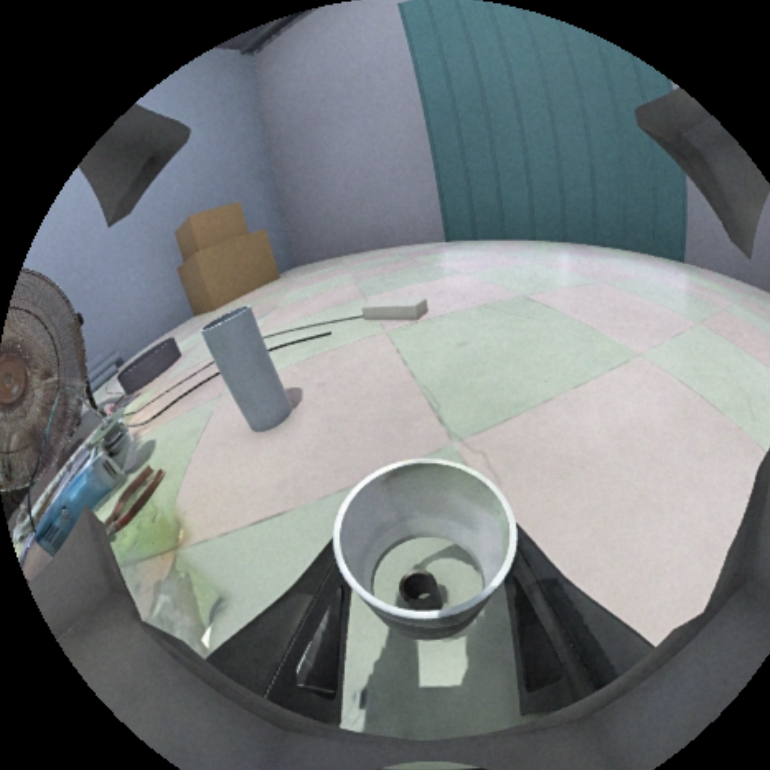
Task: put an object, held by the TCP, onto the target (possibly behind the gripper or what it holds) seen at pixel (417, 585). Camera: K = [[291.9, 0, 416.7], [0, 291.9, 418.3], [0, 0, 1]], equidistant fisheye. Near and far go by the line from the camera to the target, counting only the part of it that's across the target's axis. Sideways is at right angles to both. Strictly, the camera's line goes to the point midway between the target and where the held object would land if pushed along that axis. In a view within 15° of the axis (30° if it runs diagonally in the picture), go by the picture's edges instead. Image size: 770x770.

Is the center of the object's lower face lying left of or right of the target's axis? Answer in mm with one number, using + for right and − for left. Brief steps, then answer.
Lower end at (427, 584), target at (417, 585)
Gap along the axis ≈ 3.3 mm
Pushed straight on, it lands at (428, 586)
Its miss has a component of 9.7 px right
Scale that way ≈ 2.13 px/mm
Offset = 9.7 / 2.13 = 4.6 mm
=> 4.6

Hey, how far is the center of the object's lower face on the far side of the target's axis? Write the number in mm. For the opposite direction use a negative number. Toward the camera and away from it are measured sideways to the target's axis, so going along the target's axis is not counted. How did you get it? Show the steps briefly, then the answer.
Lower end at (427, 584), target at (417, 585)
Gap along the axis ≈ 3.3 mm
Pushed straight on, it lands at (428, 586)
Its miss has a component of 4.9 px toward the camera
Scale that way ≈ 1.93 px/mm
Offset = 4.9 / 1.93 = 2.5 mm
=> -2.5

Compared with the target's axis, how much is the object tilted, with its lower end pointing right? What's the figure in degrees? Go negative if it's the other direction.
-5

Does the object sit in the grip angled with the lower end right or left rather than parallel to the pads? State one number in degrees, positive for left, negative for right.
0

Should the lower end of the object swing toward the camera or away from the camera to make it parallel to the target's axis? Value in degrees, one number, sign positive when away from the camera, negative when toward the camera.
-4
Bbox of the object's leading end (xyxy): [369, 534, 486, 640]
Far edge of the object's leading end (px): (406, 537)
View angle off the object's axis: 17 degrees
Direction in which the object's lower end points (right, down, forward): [0.05, 0.76, 0.65]
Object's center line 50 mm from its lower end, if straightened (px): (408, 534)
